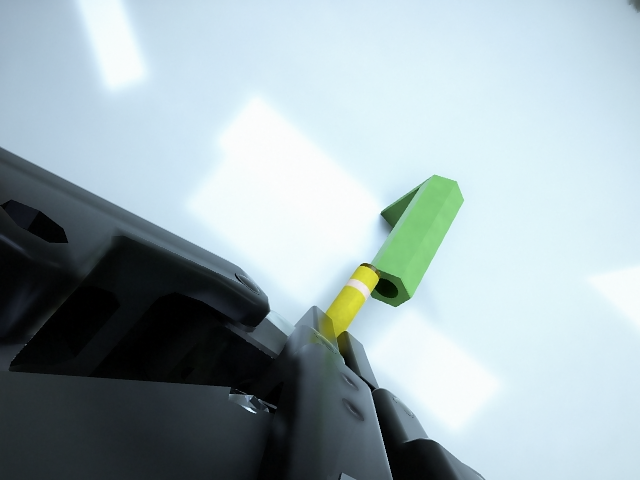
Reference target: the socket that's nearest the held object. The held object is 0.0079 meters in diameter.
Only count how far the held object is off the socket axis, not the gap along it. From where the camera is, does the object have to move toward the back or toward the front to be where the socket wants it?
back
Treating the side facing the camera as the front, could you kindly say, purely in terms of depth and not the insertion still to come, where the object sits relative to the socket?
In front of it
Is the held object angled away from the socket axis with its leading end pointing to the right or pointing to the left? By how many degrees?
Right, 2°
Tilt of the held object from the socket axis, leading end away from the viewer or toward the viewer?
Toward
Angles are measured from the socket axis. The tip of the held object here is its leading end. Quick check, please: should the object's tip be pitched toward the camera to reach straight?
No
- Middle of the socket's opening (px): (385, 288)
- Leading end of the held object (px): (370, 270)
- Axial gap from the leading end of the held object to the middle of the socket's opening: 2.4 mm
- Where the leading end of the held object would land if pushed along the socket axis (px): (373, 265)
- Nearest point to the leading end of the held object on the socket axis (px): (382, 293)
